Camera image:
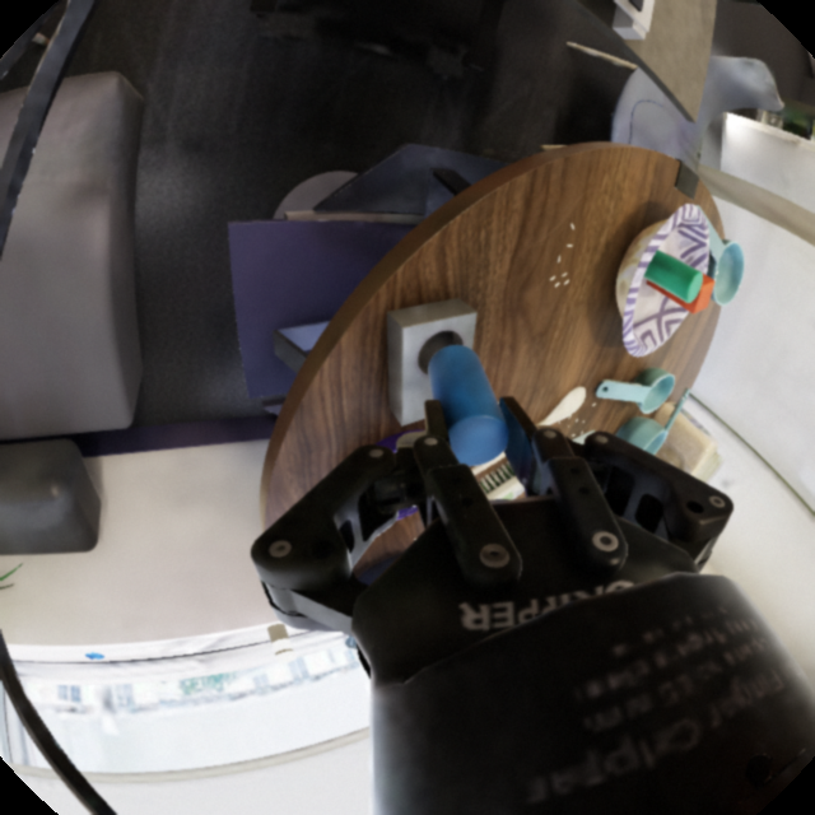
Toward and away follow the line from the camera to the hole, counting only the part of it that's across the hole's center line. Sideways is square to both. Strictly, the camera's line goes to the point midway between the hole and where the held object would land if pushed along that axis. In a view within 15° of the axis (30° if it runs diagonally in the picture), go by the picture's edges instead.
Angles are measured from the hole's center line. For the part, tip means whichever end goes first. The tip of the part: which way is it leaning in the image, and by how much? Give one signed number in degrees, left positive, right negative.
-14.4°
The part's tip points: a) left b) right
b
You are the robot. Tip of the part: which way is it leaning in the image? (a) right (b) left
a
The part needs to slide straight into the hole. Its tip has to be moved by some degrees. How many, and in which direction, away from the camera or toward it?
18.2 degrees, toward the camera.
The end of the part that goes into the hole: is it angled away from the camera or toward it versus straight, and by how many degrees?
Away from the camera, 18.2°
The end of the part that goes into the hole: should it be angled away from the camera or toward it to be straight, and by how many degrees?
Toward the camera, 18.2°
